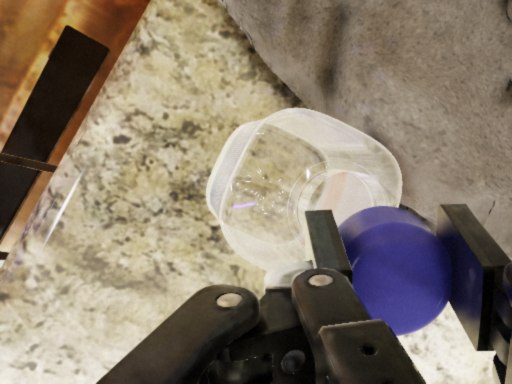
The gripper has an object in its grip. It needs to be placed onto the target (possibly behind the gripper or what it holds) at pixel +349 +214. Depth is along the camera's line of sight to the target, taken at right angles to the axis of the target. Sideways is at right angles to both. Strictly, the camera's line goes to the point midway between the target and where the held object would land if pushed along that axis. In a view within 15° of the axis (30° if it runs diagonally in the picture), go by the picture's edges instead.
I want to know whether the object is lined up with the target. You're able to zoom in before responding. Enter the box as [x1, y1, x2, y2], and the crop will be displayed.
[210, 84, 510, 384]
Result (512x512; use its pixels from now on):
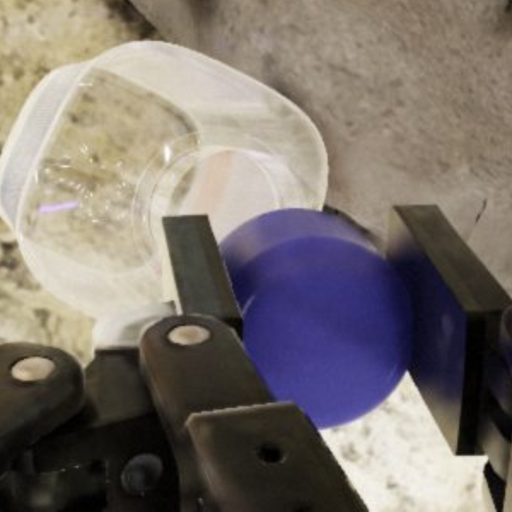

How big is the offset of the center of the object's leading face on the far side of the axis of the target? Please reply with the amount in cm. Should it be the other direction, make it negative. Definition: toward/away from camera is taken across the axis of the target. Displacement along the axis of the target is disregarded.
+1.1

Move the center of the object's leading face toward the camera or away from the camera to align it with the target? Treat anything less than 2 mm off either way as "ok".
toward
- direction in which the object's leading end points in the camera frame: [0.00, -0.22, 0.98]
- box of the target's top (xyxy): [166, 149, 310, 296]
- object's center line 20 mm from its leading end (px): (319, 344)
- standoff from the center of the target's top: 0.9 cm
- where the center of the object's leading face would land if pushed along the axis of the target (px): (274, 290)

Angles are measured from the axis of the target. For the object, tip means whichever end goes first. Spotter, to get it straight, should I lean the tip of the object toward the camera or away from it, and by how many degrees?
Toward the camera, 2°

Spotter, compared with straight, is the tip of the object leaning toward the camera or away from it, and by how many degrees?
Away from the camera, 2°

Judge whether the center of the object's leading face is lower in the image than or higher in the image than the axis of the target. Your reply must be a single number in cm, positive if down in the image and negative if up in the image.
+0.8

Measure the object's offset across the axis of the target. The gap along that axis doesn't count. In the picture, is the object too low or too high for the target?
It's too low in the picture.

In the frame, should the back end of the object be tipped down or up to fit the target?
up

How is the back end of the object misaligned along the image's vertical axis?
Tilted down
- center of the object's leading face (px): (291, 299)
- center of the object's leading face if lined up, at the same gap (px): (253, 229)
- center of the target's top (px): (238, 223)
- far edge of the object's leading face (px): (373, 339)
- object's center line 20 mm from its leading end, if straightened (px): (336, 324)
